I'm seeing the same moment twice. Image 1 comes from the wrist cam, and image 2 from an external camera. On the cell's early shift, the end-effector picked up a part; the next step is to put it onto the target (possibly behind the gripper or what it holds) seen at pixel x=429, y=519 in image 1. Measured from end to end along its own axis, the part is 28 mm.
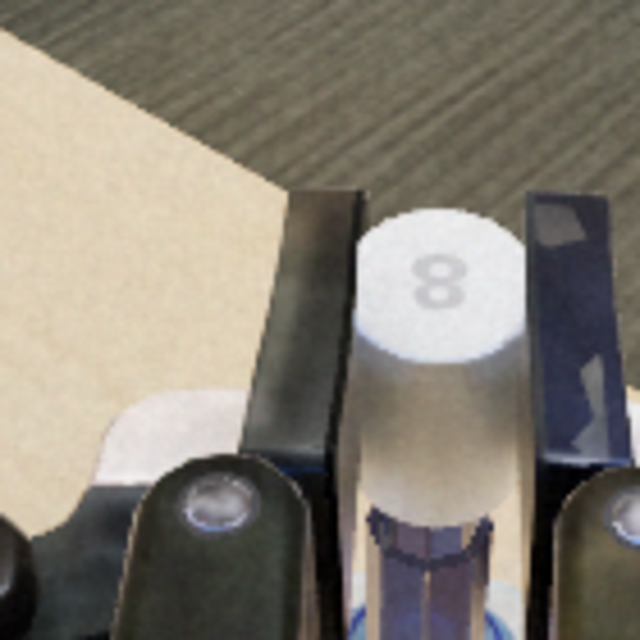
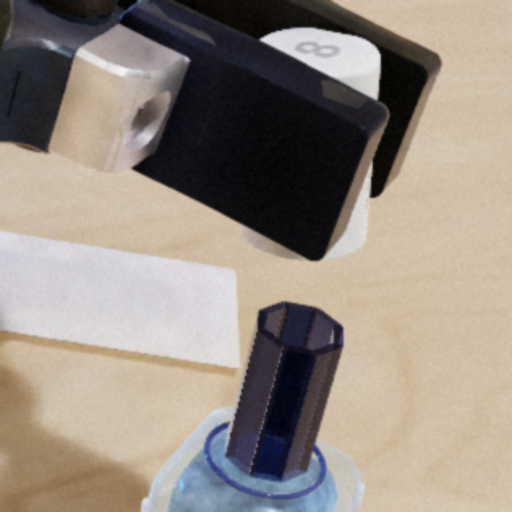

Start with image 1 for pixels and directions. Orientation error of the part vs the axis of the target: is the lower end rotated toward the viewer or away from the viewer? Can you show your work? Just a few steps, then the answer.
Lower end at [436, 448]
20 mm back along its center line: [439, 331]
If it were straight, that would be at [442, 304]
The difference has a component of 25.8 px toward the viewer
At about 7.76 px/mm, that's 25.8 / 7.76 = 3.3 mm
Its top leans asin(3.3 / 20) = 9° that way, so its lower end points away from the viewer
=> Away
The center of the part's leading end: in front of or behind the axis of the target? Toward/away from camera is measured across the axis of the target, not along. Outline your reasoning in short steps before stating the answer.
Image 1: lower end at [436, 448], target at [429, 519]
Image 2: lower end at [303, 232], target at [301, 328]
Let g be the gap along the axis, d the offset away from image 1's camera, and s the offset to the right in image 1
s ≈ 0.4 mm
In image 1 it looks 7.0 mm out along the axis: 0.62 g + 0.78 d = 7.0
In image 2 it looks 13.1 mm out along the axis: 0.84 g - 0.14 d - 0.53 s = 13.1
Solving: g = 15.3 mm, d = -3.2 mm
=> In front
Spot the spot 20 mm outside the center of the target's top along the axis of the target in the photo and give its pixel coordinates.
[434, 392]
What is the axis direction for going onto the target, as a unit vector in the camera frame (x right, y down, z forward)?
[0.00, 0.76, 0.65]
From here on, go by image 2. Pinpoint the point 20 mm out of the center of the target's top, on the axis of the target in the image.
[332, 211]
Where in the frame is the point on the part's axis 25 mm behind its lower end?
[316, 67]
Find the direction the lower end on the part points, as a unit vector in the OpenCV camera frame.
[-0.04, 0.85, 0.52]
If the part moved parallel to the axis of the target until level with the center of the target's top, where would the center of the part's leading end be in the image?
[280, 320]
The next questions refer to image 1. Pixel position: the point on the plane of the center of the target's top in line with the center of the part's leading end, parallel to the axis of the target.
[432, 544]
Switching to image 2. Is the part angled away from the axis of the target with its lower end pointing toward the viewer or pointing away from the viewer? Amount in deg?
Toward, 3°
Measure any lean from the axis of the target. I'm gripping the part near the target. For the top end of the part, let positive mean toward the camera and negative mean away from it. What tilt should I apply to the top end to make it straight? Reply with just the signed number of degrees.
3
